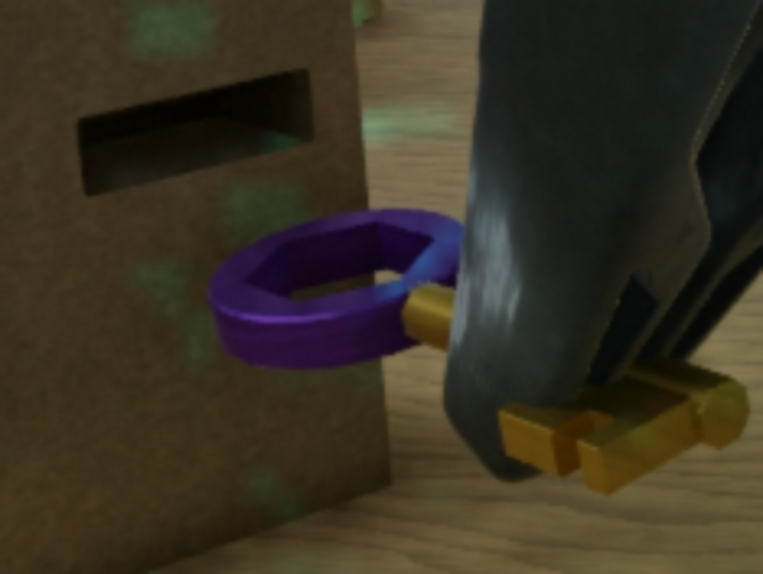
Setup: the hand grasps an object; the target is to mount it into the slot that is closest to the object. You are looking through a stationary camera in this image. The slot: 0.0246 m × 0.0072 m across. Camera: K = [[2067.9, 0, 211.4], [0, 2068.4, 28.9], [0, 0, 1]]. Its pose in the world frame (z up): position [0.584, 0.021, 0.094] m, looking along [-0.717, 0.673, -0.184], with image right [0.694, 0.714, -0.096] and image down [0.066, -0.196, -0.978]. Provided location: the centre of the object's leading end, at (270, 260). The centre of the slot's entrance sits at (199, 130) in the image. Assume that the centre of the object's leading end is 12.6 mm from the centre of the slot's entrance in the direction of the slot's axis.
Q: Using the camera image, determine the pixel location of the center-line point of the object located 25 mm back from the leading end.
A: (452, 322)
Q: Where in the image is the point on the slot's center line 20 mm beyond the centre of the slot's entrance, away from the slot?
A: (325, 167)
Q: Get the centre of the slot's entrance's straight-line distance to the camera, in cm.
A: 18.7 cm
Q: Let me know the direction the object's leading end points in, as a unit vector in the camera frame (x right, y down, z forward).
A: [-0.53, -0.09, 0.85]
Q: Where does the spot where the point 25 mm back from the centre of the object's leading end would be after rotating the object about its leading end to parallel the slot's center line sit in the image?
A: (450, 327)
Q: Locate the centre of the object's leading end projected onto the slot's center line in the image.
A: (275, 152)
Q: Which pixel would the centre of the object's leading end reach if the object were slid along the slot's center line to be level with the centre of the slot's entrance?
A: (194, 232)
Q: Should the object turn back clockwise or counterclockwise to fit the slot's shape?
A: clockwise
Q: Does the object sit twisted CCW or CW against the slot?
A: It sits twisted 7.9° CCW.
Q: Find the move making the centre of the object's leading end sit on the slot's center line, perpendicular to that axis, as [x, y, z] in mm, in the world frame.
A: [0.3, 1.5, 9.2]
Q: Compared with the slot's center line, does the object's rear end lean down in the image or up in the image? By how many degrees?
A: Up, 0.8°
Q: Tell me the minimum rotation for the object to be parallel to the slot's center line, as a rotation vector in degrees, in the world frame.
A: [0, 1, 0]
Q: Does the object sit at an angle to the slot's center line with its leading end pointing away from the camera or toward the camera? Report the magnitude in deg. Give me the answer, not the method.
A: Toward, 0.1°
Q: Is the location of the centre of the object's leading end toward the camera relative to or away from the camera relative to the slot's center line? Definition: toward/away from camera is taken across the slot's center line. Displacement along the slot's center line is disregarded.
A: Away
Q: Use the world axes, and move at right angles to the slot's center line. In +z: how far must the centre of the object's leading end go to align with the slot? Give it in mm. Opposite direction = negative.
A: 9.2
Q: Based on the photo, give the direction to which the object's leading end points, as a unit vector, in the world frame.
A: [-0.98, 0.21, -0.01]
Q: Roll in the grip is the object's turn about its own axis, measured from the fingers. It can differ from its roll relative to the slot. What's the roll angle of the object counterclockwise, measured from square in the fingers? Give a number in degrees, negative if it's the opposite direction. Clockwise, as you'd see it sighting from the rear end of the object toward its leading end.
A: 7.5
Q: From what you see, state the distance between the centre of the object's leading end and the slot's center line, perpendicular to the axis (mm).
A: 9.3 mm
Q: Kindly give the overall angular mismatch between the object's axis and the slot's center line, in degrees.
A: 0.8°
